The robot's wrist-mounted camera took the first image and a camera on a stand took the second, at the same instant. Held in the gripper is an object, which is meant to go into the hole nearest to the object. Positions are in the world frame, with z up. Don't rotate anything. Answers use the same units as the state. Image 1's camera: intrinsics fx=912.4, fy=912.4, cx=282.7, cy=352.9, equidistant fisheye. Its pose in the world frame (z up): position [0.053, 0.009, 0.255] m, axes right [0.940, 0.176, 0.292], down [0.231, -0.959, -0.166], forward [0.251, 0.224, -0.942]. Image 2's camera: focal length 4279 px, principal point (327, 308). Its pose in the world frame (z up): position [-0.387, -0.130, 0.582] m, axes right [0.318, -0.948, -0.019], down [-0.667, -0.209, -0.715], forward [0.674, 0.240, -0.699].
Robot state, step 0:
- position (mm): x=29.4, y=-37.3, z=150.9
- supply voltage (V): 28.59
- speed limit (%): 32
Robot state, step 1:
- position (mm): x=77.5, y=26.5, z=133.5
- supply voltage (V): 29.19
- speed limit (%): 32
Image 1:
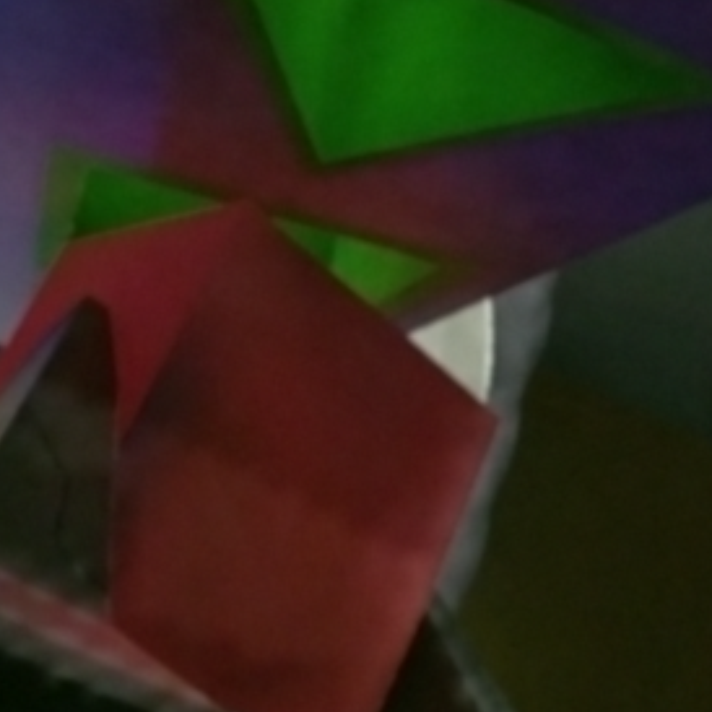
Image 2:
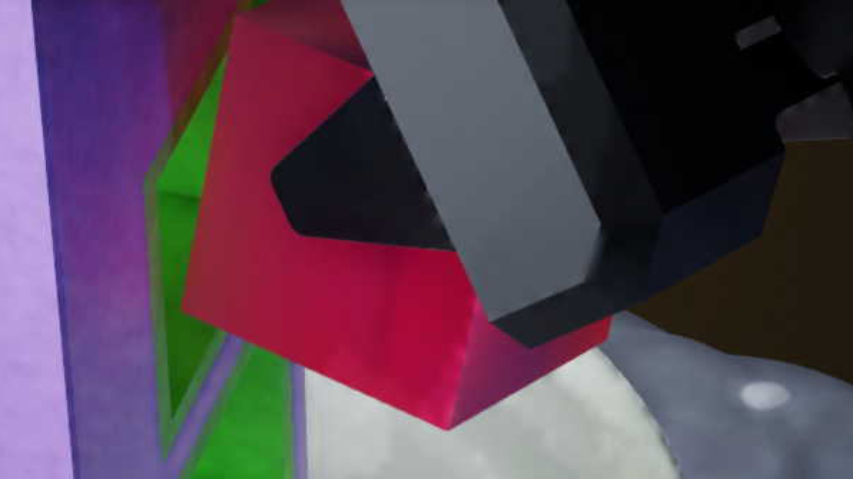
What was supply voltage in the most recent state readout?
29.19 V

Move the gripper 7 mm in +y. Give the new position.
x=77.5, y=33.5, z=133.5
